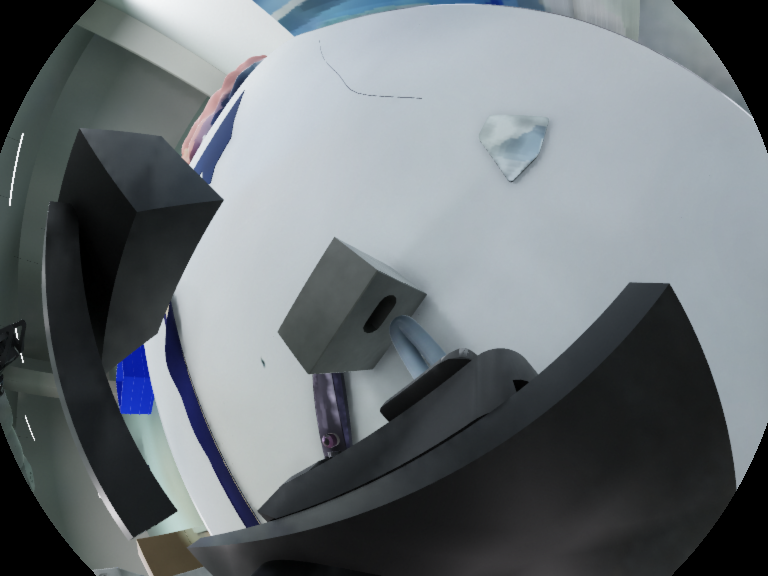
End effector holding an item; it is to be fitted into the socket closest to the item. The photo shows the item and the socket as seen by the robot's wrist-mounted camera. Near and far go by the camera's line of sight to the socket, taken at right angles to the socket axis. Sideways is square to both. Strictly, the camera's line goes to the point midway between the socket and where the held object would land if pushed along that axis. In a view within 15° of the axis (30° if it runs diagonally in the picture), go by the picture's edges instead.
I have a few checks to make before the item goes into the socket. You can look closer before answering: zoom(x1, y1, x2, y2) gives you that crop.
zoom(350, 230, 490, 370)
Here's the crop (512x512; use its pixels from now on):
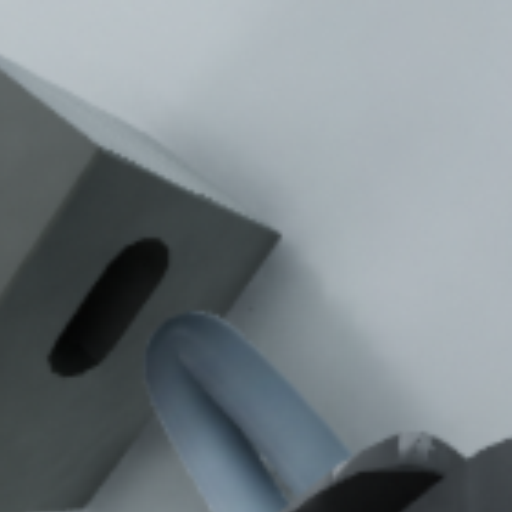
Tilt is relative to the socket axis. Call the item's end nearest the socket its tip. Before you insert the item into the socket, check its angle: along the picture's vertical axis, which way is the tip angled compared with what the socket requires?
Up
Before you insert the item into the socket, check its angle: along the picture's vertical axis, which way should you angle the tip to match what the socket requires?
Down
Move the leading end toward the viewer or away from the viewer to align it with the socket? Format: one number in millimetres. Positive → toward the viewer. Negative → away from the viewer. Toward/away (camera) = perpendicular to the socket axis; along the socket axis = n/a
0.3
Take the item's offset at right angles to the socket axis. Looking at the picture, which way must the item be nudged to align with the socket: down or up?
Down
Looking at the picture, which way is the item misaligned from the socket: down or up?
Up
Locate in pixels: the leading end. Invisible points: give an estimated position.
x=165, y=325
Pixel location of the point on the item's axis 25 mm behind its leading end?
x=269, y=468
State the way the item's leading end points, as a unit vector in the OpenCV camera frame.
[-0.52, -0.69, 0.50]
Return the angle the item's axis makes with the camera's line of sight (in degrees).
66°
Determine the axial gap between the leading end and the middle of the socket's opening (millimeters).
7.8 mm
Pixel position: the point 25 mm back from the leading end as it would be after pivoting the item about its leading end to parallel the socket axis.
x=298, y=440
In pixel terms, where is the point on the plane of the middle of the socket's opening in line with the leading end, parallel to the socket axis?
x=127, y=292
